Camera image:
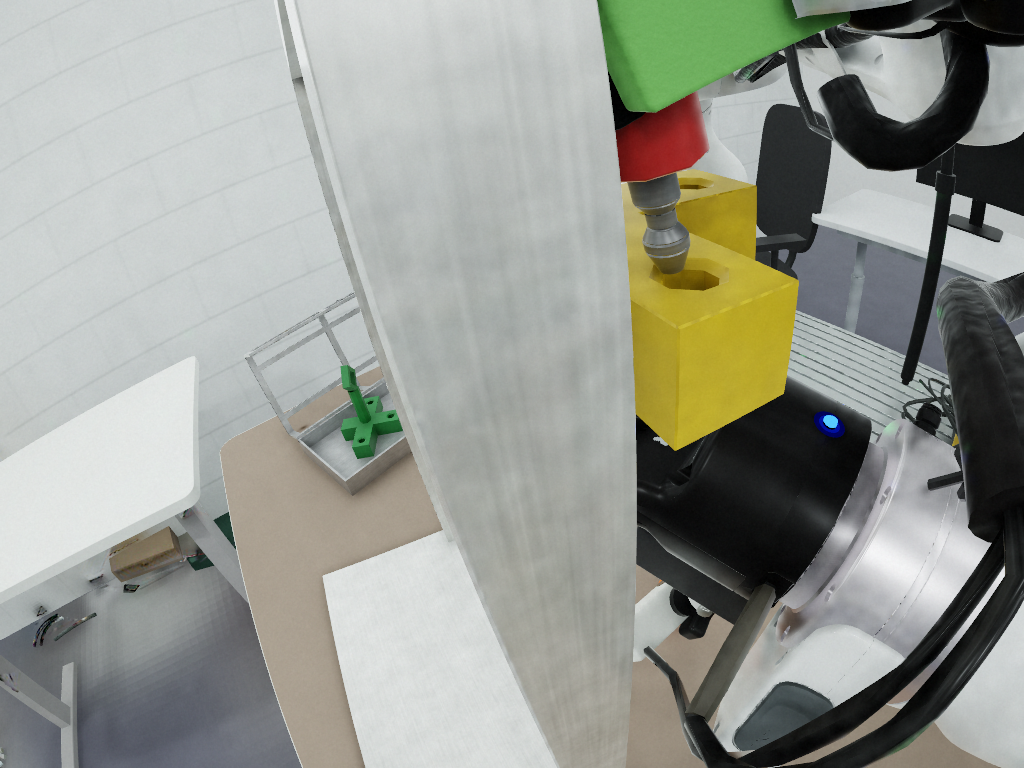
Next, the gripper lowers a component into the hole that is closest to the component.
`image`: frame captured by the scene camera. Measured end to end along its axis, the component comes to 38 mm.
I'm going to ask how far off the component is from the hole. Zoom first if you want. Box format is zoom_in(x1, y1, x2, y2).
zoom_in(500, 40, 790, 330)
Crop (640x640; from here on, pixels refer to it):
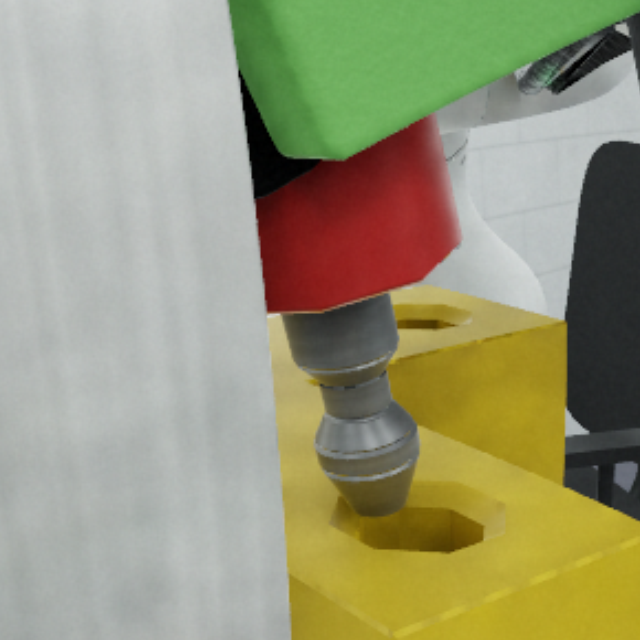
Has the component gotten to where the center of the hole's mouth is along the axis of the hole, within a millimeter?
yes
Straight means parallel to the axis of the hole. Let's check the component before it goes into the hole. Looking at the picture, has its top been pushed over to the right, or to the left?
Left
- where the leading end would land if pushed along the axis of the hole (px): (380, 517)
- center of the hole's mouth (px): (419, 513)
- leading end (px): (380, 506)
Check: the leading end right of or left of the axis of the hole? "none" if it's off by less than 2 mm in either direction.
left
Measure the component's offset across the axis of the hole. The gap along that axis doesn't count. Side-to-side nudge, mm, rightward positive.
3 mm
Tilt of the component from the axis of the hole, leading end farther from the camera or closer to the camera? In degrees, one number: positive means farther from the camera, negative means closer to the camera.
5.4
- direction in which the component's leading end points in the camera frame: [0.33, 0.75, 0.58]
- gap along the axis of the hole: 1 mm
